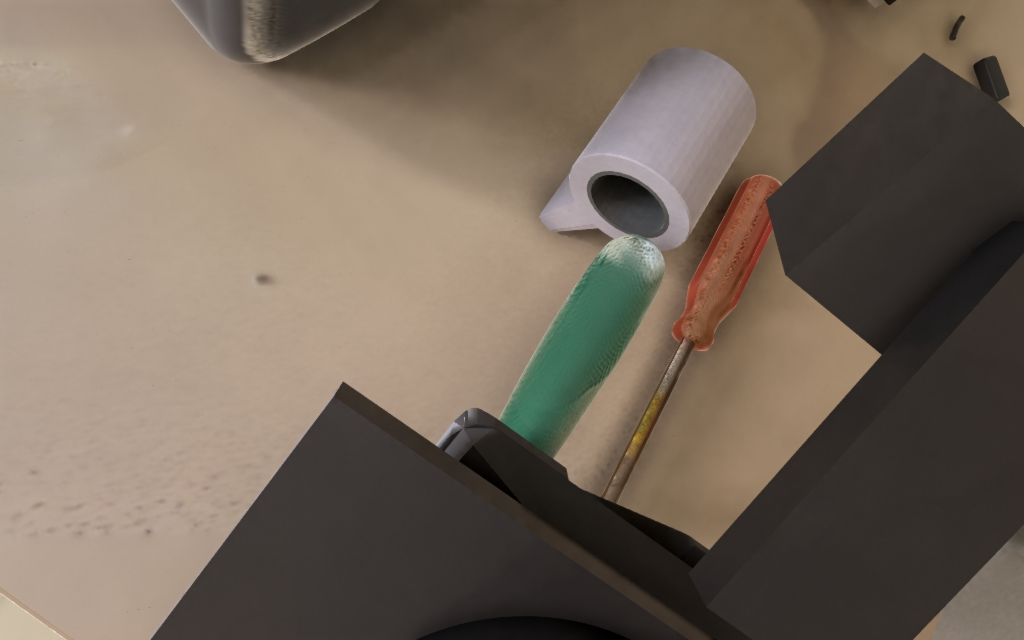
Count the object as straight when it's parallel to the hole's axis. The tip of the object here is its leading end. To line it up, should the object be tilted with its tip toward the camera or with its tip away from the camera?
Tilt it 4° with its tip away from the camera.
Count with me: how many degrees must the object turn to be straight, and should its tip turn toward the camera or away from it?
4 degrees, away from the camera.
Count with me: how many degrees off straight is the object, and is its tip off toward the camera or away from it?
4 degrees, toward the camera.
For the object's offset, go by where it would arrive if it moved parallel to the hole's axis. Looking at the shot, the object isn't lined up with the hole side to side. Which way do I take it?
Left
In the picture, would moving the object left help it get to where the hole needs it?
Yes
